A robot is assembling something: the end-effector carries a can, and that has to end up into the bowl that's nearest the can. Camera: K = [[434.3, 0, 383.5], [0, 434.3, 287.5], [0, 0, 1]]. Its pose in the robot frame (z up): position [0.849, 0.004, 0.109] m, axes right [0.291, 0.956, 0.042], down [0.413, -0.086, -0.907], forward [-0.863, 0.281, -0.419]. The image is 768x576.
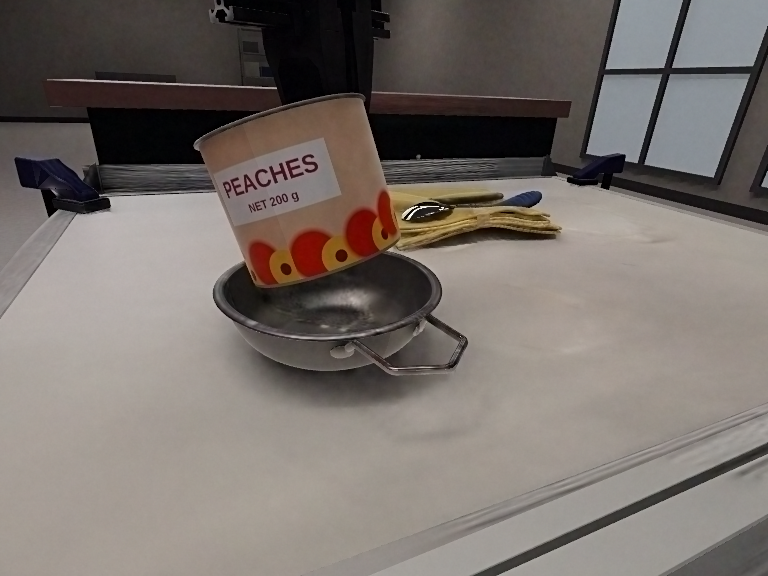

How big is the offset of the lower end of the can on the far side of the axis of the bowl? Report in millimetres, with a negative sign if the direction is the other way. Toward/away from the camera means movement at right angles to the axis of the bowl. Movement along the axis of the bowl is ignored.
-7.0

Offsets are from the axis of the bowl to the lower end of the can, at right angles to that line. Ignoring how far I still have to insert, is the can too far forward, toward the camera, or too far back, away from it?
It's too far forward.

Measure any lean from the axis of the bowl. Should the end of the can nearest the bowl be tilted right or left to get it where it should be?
left

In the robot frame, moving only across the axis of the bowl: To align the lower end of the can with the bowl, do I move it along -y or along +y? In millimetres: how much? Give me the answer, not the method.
+y, 2.1 mm

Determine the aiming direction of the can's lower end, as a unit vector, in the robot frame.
[0.22, 0.27, -0.94]

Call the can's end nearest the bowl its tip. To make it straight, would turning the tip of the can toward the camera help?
No

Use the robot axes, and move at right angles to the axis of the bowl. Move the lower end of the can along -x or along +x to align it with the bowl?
-x

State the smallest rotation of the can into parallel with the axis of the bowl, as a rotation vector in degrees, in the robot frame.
[-16, 13, 0]

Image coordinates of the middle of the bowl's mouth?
(331, 280)

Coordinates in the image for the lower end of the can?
(328, 257)

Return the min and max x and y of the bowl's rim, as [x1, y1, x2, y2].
[225, 246, 431, 332]

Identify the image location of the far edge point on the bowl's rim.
(330, 245)

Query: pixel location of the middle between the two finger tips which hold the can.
(329, 130)

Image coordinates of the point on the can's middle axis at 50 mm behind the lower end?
(287, 136)

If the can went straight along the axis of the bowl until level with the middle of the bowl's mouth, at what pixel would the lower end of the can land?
(329, 286)

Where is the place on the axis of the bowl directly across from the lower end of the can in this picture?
(330, 251)

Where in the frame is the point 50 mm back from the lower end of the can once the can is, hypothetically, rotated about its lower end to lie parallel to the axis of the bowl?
(327, 131)
